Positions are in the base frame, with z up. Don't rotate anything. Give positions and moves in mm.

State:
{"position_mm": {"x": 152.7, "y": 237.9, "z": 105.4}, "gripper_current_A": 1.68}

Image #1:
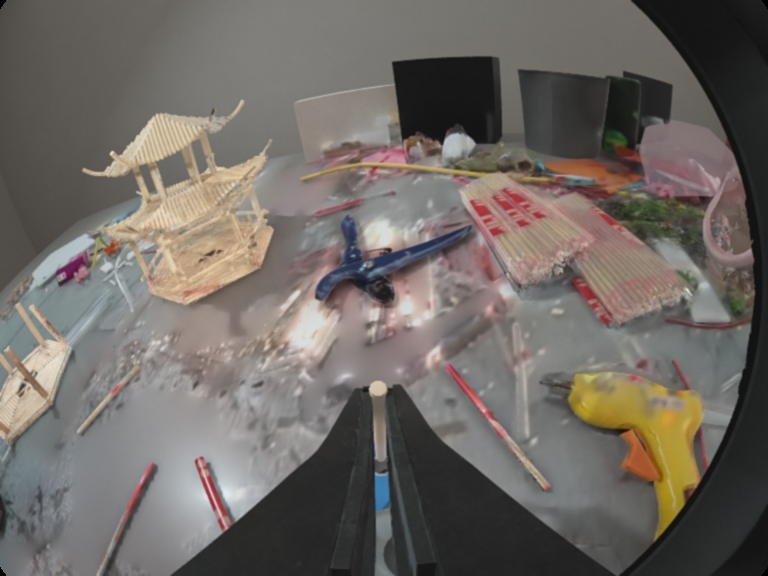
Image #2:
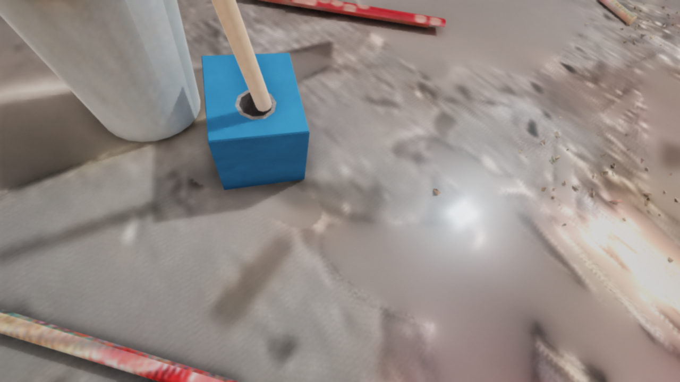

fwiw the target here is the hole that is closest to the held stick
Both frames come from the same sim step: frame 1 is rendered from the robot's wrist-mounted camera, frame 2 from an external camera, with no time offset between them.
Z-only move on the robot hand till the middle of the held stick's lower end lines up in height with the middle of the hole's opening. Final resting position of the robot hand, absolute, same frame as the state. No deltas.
{"x": 152.7, "y": 237.9, "z": 103.7}

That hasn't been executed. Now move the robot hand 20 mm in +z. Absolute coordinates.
{"x": 152.7, "y": 237.9, "z": 125.4}
